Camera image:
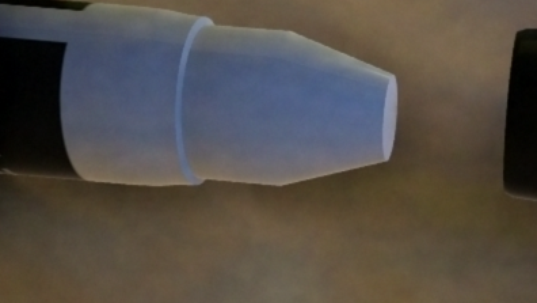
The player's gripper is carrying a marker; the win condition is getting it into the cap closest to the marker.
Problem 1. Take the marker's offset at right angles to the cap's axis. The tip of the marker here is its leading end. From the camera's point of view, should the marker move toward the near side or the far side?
Toward the far side.
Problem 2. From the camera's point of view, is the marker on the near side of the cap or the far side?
The near side.
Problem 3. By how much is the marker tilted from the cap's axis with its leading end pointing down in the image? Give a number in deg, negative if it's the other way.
1
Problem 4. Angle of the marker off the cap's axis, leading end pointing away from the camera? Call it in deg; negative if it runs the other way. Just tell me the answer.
0
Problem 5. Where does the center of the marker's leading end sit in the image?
x=390, y=118
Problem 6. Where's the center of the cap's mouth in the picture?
x=511, y=113
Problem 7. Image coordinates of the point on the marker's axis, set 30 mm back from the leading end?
x=81, y=91
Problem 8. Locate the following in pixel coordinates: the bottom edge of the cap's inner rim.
x=505, y=189
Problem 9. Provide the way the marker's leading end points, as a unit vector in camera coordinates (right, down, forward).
[0.99, 0.10, -0.10]
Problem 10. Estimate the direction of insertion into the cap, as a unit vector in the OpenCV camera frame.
[0.99, 0.09, -0.10]
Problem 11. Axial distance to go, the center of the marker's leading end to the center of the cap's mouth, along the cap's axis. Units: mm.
11.0 mm
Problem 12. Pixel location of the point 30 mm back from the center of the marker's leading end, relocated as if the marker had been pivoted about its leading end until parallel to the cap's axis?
x=81, y=95
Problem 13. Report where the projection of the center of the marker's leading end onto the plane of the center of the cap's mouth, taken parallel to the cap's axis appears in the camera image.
x=507, y=126
